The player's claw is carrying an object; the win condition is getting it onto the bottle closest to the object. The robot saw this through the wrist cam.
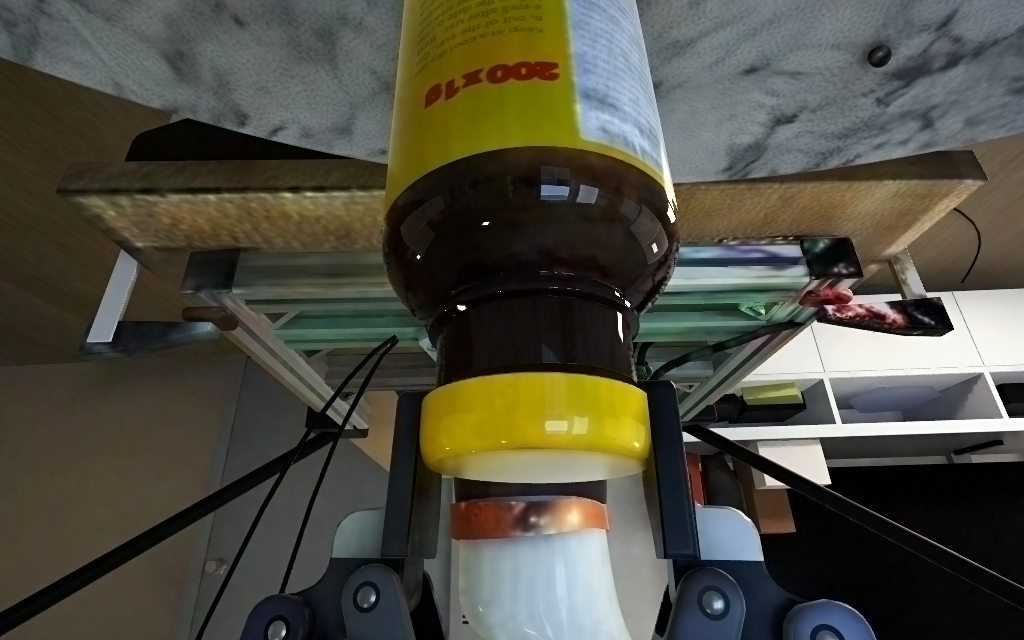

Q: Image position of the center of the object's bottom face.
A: [535, 408]
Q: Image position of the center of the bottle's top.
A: [535, 398]
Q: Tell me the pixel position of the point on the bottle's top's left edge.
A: [435, 402]
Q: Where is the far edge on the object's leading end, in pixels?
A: [537, 432]
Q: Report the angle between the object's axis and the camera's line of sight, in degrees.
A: 75 degrees
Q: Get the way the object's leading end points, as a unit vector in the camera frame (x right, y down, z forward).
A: [0.01, -0.91, 0.42]
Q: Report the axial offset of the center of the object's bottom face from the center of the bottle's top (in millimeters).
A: 1 mm
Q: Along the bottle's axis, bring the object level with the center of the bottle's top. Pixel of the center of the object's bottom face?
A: [535, 403]
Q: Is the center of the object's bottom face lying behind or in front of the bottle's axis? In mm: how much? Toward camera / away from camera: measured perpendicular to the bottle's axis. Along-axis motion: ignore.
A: behind, 4 mm
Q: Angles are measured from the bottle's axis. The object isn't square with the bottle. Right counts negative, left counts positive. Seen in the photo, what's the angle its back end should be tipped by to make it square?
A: -2°
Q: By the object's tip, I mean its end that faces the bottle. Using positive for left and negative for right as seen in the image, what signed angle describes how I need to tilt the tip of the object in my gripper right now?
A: 2°
